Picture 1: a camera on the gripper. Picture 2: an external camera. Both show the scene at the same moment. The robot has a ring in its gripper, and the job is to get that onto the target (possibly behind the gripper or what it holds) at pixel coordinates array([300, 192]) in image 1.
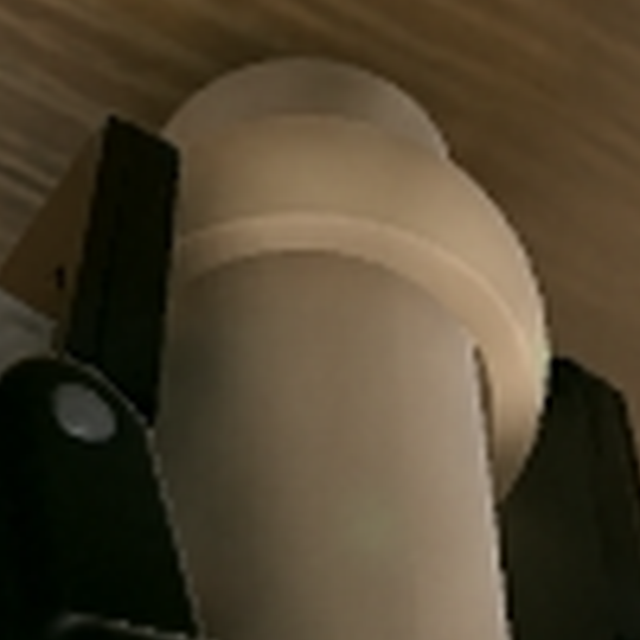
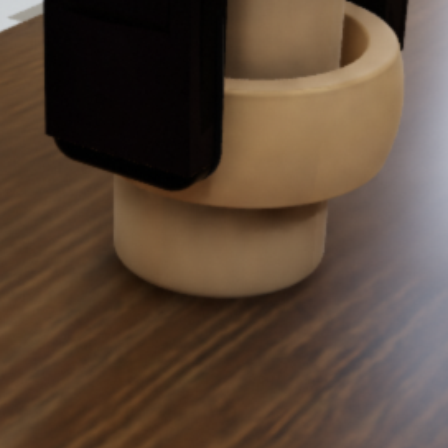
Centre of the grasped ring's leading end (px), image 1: (302, 303)
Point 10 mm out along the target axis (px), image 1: (301, 251)
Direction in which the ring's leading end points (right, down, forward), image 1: [-0.05, -0.49, 0.87]
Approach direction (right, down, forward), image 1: [-0.06, -0.49, 0.87]
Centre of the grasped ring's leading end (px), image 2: (238, 141)
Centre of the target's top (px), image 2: (219, 241)
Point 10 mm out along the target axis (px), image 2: (222, 177)
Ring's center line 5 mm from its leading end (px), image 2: (240, 107)
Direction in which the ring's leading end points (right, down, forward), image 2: [-0.04, 0.88, 0.48]
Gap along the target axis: 15.5 mm
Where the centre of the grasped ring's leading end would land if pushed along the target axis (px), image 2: (233, 242)
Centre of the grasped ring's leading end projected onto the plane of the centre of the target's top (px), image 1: (301, 209)
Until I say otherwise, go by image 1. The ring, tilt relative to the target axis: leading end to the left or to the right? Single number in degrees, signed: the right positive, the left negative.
0
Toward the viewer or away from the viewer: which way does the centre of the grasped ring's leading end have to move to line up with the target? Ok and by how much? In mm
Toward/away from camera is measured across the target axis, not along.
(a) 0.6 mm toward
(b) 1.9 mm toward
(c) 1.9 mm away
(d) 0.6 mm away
b
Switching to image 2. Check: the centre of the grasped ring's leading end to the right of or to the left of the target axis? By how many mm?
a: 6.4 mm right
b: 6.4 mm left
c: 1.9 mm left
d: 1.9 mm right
d
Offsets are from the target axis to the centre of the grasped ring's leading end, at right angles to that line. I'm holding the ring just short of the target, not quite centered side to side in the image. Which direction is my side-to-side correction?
Leftward.
